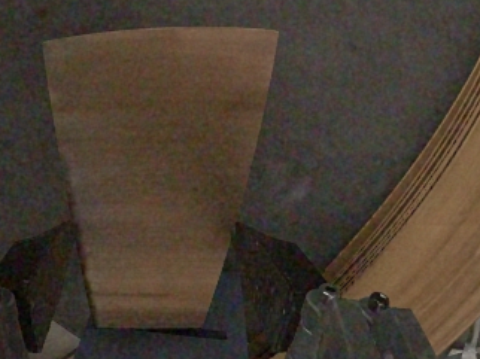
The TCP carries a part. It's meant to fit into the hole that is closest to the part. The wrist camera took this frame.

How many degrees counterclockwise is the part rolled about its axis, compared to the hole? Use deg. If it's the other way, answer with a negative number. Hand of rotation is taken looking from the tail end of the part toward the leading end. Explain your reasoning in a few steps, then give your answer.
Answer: Across its leading end, its midline runs from [94, 326] to [201, 327]
Matched to the hole, that would run from [95, 319] to [201, 335]
So it's rolled about 9° counterclockwise
Final answer: 9
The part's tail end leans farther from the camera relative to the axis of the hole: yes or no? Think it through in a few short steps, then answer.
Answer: If it were straight, the part would be seen about 43° from end-on
It's seen about 28° from end-on
Its tail end leans 43 - 28 = 15° closer to the camera, so its leading end points farther from the camera
Final answer: no
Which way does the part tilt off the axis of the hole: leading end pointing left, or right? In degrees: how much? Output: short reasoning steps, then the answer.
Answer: Leading end at [147, 327]
50 mm back along its center line: [152, 275]
If it were straight, that would be at [151, 257]
The difference has a component of 2.5 px right
At about 2.13 px/mm, that's 2.5 / 2.13 = 1.2 mm
Its tail end leans asin(1.2 / 50) = 1° that way, so its leading end points left
Final answer: left, 1°
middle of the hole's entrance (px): [170, 330]
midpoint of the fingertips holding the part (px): [153, 224]
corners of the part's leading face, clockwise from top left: [94, 324], [200, 325], [201, 329], [93, 328]
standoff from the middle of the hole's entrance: 1.3 mm
